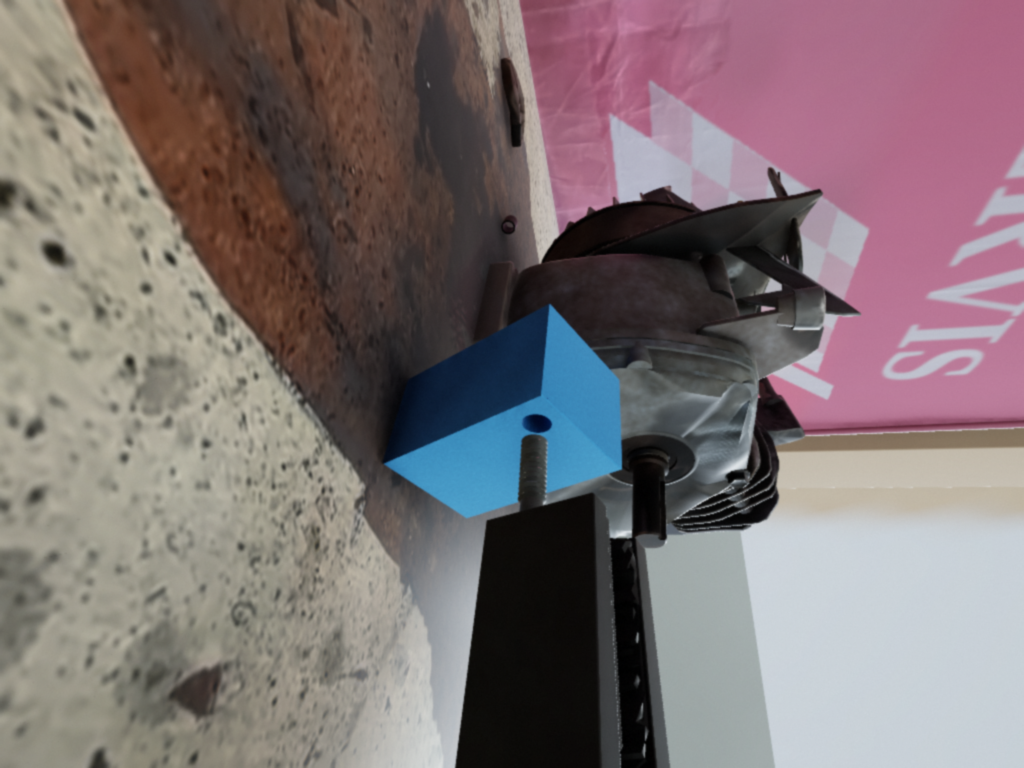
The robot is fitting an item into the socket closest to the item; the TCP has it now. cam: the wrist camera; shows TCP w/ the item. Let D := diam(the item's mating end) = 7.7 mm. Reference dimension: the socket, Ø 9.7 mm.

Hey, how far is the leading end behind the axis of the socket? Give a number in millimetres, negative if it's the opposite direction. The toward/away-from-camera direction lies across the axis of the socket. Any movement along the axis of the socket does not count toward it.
-8.7
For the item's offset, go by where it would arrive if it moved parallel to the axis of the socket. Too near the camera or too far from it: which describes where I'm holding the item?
Too near the camera.
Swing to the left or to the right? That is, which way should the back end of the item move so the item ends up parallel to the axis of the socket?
Left
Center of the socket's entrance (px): (536, 423)
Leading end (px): (534, 442)
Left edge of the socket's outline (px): (521, 422)
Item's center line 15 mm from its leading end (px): (532, 486)
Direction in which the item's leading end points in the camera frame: [0.06, -0.74, 0.67]
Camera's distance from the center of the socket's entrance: 17.8 cm
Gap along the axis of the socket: 13.6 mm
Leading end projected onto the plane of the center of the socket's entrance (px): (537, 406)
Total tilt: 3 degrees
